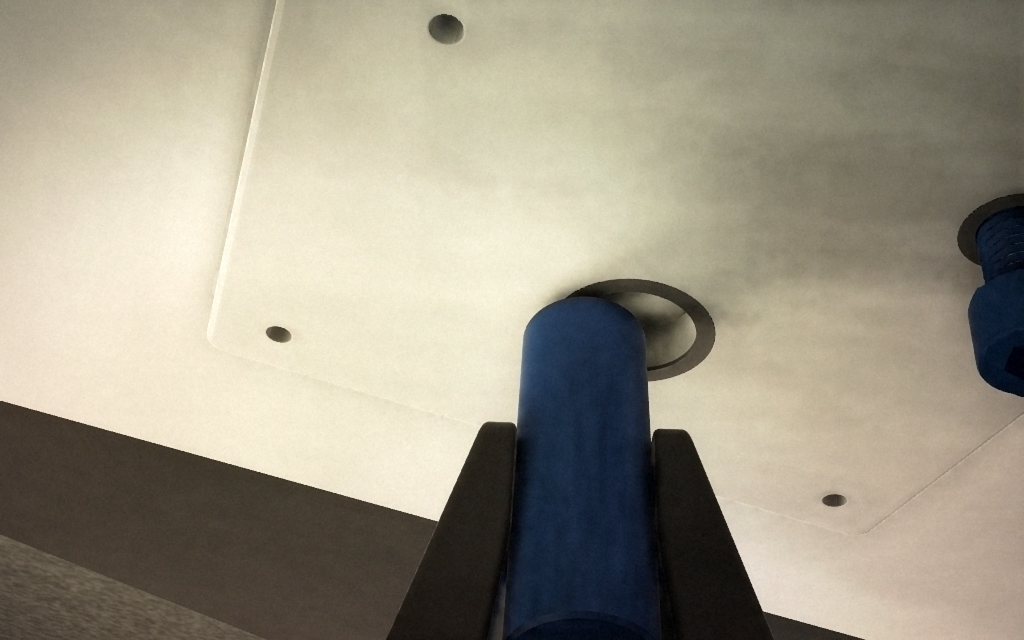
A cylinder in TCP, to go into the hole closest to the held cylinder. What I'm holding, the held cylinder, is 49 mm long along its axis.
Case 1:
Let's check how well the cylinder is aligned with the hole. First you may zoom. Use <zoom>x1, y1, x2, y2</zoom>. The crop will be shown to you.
<zoom>220, 40, 820, 640</zoom>
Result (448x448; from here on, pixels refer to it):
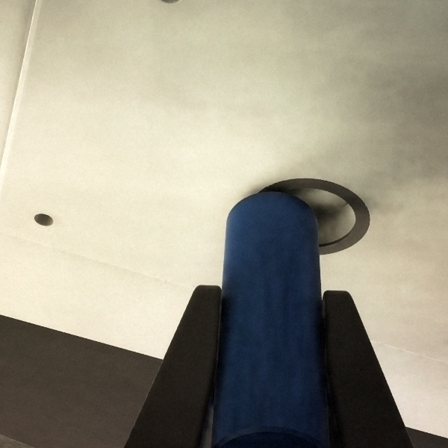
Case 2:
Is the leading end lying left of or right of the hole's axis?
Left
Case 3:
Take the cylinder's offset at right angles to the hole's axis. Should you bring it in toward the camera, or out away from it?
Out away from it
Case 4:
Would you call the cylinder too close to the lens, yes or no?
Yes
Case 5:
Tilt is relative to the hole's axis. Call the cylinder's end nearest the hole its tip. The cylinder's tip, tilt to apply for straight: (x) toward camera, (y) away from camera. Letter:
x
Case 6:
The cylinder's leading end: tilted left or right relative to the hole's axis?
Left
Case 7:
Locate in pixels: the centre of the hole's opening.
(307, 219)
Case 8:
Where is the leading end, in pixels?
(271, 224)
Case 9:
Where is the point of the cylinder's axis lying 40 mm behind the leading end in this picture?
(270, 409)
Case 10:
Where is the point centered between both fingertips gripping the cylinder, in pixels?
(263, 299)
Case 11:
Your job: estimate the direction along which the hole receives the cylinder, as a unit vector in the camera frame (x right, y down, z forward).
[0.12, -0.77, 0.63]
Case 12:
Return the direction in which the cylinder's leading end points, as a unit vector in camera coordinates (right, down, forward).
[0.05, -0.65, 0.76]
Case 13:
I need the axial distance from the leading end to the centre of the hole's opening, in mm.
2.6 mm
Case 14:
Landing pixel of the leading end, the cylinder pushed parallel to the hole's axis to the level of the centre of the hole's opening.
(272, 213)
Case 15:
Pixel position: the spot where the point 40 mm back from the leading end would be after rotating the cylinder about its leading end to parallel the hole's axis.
(249, 432)
